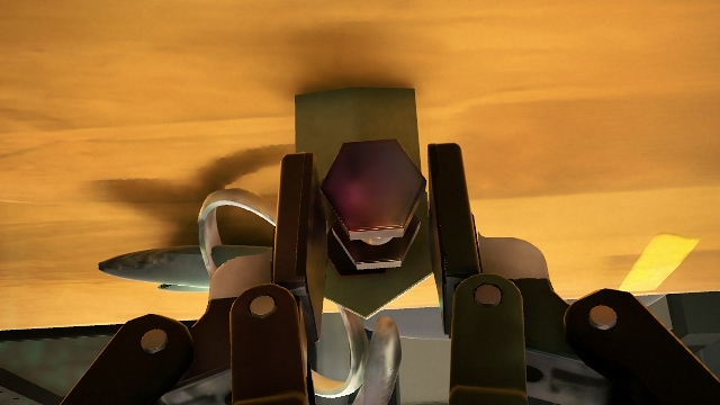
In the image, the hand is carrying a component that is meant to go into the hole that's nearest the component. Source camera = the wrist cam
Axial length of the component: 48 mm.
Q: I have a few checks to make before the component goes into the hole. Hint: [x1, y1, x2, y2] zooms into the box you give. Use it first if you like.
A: [280, 140, 480, 340]
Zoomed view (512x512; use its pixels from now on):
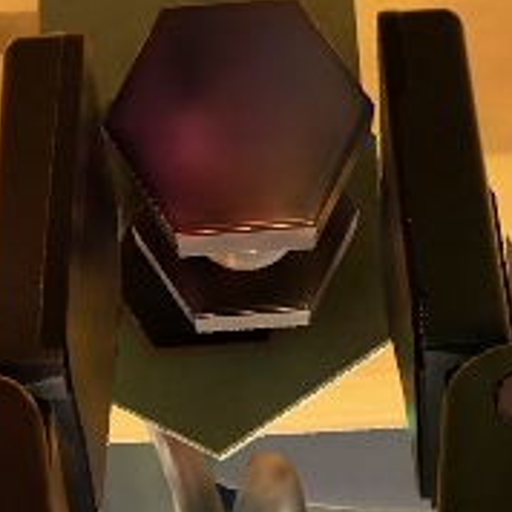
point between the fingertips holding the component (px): (239, 106)
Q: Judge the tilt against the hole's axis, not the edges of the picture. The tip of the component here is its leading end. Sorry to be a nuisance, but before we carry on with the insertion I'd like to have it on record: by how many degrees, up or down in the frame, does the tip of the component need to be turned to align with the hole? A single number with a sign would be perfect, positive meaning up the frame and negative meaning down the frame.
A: +6°
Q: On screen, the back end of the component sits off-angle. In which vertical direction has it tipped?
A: Up
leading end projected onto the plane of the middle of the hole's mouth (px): (246, 241)
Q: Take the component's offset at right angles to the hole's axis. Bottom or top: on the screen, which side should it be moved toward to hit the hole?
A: bottom
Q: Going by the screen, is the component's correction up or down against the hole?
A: The correction is down on the screen.
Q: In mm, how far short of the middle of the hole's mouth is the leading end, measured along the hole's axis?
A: Hard to tell from nearly end-on: probably 0 to 9 mm. A side view would settle it.
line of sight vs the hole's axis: 7°
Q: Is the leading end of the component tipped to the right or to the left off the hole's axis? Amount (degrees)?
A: 0°
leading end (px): (246, 237)
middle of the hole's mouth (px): (205, 248)
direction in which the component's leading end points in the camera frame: [0.04, 0.25, 0.97]
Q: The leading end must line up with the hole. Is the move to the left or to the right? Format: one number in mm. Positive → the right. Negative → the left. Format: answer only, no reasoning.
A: -4.4
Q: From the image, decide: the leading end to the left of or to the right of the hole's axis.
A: right
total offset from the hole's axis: 4.5 mm
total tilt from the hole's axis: 6°
